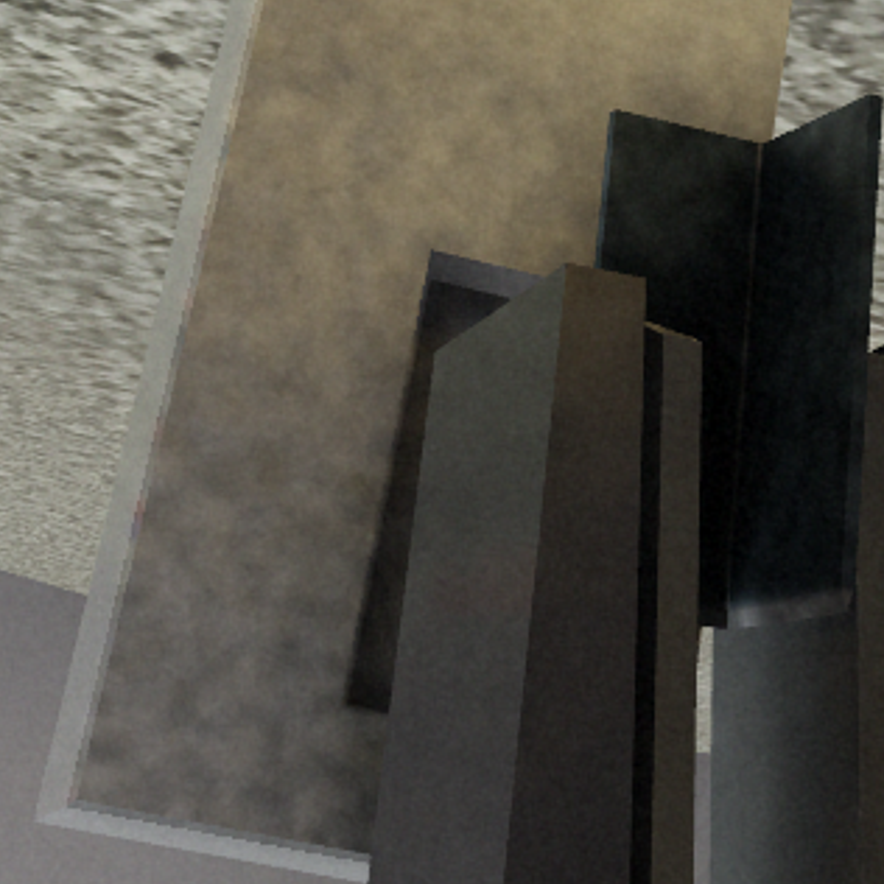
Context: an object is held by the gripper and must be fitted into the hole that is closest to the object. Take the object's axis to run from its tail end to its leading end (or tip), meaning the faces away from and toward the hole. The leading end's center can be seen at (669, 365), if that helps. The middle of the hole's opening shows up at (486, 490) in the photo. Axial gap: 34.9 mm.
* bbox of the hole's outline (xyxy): [341, 249, 620, 745]
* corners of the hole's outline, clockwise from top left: (431, 249), (620, 294), (545, 745), (341, 705)
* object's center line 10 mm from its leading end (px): (763, 333)
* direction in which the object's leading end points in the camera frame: [-0.44, 0.32, 0.84]
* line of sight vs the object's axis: 28.2 degrees
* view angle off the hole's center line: 15.8 degrees
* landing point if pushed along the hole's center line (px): (504, 471)
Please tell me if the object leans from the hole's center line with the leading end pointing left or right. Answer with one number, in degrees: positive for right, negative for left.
-9.5
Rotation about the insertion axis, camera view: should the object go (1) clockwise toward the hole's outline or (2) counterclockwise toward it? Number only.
1
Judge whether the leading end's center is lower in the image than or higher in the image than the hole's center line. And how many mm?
1.2 mm higher
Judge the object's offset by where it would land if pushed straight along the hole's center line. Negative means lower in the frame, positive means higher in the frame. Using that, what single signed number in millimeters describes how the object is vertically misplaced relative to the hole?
+1.2 mm
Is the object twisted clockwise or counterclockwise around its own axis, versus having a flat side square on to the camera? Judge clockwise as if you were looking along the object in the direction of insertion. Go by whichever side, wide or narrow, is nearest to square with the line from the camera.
clockwise
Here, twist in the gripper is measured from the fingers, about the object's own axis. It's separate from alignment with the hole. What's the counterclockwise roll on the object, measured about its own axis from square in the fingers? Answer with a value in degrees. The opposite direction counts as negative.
-0.7
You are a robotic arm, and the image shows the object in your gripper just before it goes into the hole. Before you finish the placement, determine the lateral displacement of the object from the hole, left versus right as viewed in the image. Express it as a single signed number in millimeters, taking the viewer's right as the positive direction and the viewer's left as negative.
+1.1 mm
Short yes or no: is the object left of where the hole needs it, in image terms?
No
